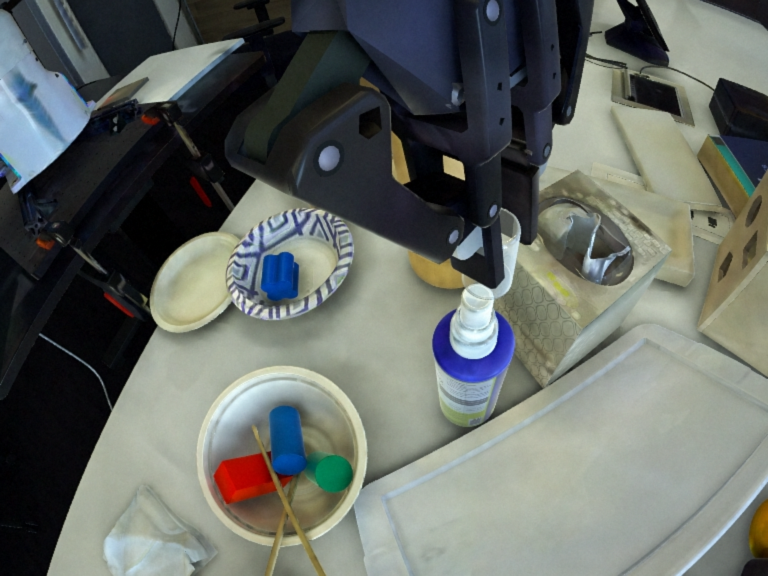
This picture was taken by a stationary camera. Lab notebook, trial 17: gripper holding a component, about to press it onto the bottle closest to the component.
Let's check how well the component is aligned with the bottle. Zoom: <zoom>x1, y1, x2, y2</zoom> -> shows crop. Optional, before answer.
<zoom>430, 220, 530, 320</zoom>
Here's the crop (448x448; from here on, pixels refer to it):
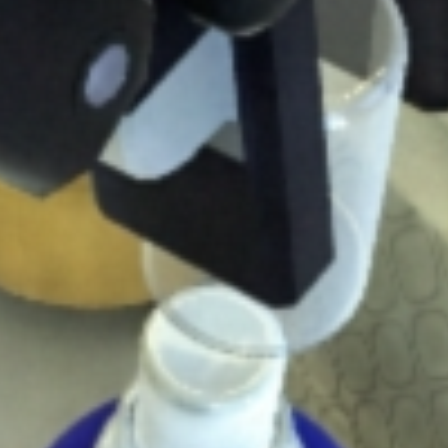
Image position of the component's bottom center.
[255, 257]
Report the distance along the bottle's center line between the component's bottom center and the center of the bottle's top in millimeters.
17.9 mm
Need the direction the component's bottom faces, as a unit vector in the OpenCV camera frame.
[0.15, 0.50, 0.85]
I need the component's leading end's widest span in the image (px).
227 px
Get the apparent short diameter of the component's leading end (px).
193 px
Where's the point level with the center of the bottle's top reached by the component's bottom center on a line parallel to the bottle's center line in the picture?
[247, 348]
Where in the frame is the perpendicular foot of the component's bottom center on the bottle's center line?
[218, 253]
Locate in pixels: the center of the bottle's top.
[212, 343]
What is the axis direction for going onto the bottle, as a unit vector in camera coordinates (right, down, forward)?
[0.17, 0.53, 0.83]
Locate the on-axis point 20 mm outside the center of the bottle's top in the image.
[218, 241]
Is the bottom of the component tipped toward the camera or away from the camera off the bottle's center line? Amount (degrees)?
Away, 1°
